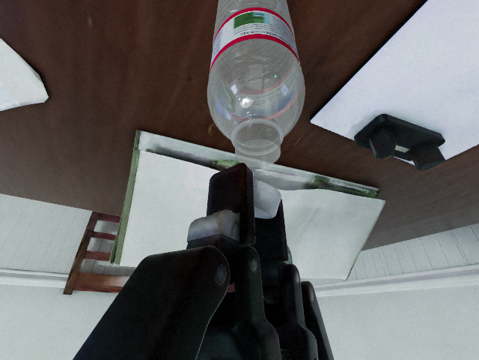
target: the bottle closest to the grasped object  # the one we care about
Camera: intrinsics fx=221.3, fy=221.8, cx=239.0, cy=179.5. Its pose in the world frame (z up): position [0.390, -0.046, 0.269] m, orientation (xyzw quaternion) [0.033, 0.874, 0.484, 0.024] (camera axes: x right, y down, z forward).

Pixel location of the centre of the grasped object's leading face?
[254, 189]

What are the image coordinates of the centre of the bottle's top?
[257, 154]

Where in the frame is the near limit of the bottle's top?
[257, 138]

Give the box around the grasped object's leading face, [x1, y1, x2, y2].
[228, 176, 281, 200]

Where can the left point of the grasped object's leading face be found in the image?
[229, 182]

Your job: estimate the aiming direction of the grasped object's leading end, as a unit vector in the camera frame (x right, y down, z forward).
[0.30, -0.89, 0.34]

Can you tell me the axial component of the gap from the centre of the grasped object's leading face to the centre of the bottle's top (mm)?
17.4

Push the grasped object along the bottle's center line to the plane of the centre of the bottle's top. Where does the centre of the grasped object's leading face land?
[253, 162]

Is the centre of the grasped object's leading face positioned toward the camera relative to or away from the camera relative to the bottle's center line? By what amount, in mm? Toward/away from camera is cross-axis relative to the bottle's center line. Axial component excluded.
7.3 mm away

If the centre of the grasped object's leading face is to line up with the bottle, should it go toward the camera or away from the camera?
Toward

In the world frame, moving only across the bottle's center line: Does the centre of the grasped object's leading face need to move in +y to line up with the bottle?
No

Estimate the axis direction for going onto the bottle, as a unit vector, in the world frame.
[0.00, 0.00, -1.00]

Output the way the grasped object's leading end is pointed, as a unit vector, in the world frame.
[-0.30, -0.16, -0.94]

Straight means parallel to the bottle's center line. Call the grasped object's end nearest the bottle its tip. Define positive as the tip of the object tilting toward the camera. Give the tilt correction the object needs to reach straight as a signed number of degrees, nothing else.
-9

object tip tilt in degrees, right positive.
18

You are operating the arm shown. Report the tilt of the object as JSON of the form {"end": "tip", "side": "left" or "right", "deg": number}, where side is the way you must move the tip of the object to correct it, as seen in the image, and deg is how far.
{"end": "tip", "side": "left", "deg": 18}

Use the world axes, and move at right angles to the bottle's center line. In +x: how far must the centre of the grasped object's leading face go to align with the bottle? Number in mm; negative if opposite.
-2.2
